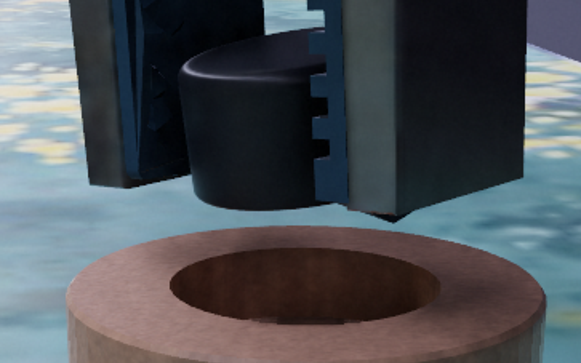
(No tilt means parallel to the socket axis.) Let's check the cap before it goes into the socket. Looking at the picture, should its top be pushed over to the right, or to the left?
Right
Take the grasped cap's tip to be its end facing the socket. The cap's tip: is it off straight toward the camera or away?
Away, by 3°.
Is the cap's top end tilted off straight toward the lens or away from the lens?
Toward the lens, 3 degrees.
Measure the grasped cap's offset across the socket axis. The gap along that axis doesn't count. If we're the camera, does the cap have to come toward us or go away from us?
toward us
